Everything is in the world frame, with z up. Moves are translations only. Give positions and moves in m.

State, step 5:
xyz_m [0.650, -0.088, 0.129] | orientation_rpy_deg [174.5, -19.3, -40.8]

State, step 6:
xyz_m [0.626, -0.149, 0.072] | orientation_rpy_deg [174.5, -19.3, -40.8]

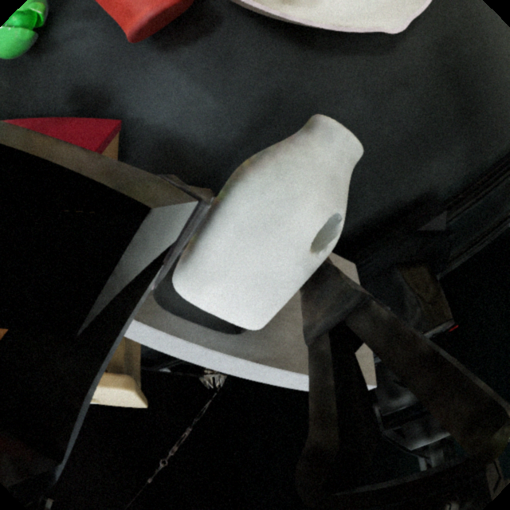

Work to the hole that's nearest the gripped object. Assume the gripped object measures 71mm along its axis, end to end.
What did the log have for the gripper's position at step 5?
[0.650, -0.088, 0.129]
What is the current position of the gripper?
[0.626, -0.149, 0.072]
